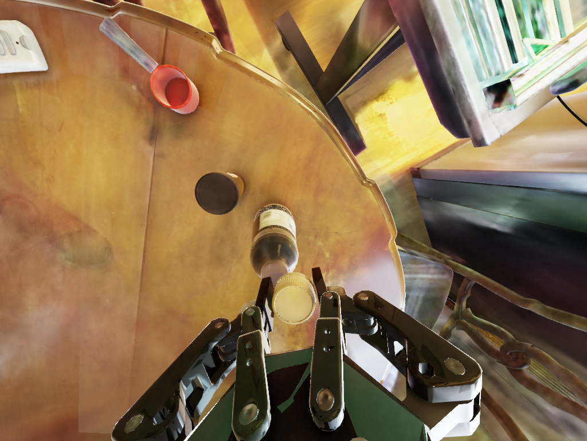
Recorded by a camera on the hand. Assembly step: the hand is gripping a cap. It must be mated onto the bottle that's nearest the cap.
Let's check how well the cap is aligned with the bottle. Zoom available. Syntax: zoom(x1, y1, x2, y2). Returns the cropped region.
zoom(230, 240, 350, 360)
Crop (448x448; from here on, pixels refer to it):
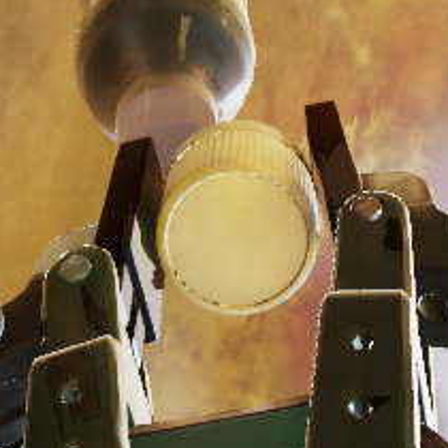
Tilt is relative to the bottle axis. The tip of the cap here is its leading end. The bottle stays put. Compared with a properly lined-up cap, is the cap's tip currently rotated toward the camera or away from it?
The tip is rotated 8.2° away from the camera.
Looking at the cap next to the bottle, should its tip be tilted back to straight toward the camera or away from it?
Its tip should be tilted back toward the camera.
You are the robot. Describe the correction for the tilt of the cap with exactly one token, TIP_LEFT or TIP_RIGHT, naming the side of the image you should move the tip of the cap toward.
TIP_LEFT
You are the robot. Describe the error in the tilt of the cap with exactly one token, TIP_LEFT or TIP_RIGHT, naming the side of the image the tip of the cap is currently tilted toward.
TIP_RIGHT
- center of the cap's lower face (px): (239, 192)
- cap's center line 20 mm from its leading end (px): (238, 243)
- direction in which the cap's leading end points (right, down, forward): [0.01, -0.14, 0.99]
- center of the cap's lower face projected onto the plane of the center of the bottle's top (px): (234, 165)
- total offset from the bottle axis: 14.0 mm
